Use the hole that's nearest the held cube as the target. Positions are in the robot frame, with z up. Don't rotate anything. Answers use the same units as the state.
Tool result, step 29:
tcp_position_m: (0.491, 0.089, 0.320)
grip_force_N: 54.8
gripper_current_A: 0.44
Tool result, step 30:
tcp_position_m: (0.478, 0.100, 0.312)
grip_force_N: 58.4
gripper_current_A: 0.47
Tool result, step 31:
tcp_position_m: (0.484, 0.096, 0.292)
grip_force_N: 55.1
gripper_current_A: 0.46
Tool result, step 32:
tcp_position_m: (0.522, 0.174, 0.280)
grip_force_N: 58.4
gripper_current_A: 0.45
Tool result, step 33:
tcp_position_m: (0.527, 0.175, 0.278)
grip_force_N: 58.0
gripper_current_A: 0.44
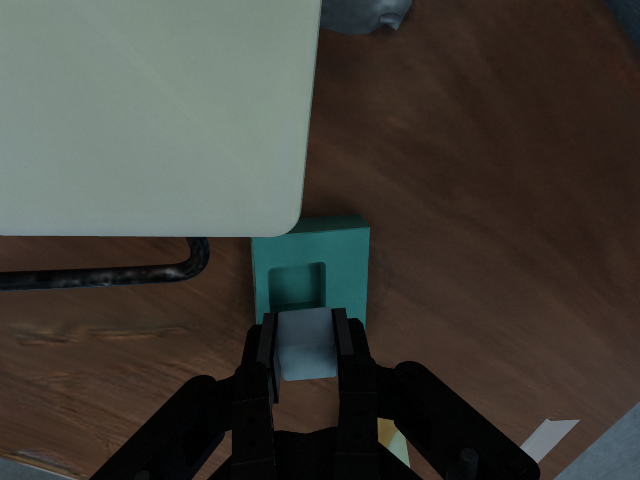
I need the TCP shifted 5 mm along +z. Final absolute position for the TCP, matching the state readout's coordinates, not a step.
(0.527, 0.175, 0.283)
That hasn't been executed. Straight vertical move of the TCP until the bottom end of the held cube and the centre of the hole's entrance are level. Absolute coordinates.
(0.527, 0.175, 0.251)
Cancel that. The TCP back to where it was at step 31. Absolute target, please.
(0.484, 0.096, 0.292)
